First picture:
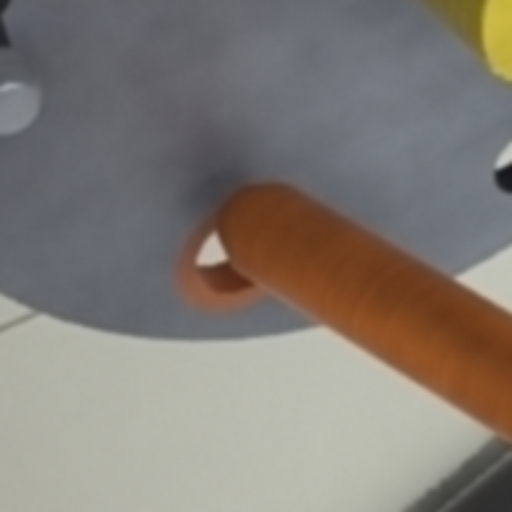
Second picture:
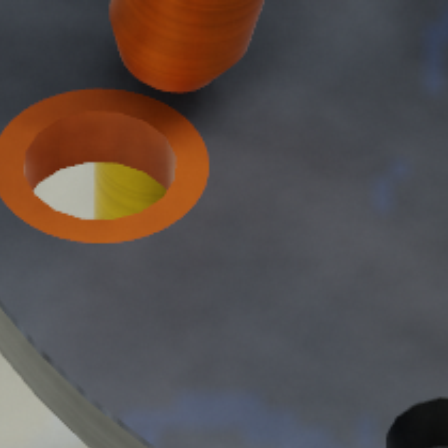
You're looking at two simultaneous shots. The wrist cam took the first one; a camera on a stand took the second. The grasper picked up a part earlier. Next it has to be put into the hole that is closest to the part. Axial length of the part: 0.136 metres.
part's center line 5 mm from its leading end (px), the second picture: (182, 13)
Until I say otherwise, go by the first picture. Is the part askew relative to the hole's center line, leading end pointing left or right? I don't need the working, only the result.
left
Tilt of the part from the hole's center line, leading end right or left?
left
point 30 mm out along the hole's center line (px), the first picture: (374, 400)
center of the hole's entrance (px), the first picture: (244, 251)
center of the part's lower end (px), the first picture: (245, 216)
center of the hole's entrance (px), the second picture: (100, 165)
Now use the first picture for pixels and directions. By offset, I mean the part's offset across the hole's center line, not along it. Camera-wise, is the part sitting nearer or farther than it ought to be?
nearer
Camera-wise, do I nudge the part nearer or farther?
farther
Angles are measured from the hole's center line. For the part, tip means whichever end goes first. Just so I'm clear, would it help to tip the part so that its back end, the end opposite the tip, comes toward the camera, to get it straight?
No
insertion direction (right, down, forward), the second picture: [0.02, 0.67, 0.75]
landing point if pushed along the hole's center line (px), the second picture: (168, 92)
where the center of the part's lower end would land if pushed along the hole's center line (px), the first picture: (226, 194)
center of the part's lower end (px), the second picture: (168, 54)
